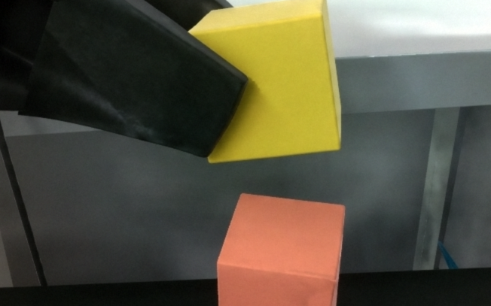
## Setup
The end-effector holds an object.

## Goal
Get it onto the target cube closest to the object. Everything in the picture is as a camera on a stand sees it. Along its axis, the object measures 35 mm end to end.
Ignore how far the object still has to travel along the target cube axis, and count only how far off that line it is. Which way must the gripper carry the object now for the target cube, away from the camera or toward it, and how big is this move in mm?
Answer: Away from the camera, 1.8 mm.
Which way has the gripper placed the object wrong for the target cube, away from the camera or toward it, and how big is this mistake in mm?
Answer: Toward the camera, 1.8 mm.
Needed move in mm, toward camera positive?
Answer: -1.8 mm
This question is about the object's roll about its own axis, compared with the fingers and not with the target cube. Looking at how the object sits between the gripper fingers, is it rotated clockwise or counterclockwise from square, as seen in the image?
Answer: Counterclockwise
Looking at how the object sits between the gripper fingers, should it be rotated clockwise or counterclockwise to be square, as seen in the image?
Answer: Clockwise
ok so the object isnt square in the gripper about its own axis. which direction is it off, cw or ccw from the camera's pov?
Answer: ccw
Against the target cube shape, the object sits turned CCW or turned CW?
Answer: CCW
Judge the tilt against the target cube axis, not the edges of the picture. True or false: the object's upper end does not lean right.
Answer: true
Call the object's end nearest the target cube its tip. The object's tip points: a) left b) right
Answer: b
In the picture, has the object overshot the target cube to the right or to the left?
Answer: It has overshot to the left.
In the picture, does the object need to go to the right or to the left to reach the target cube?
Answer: It needs to go to the right.
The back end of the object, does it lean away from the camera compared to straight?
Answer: Yes
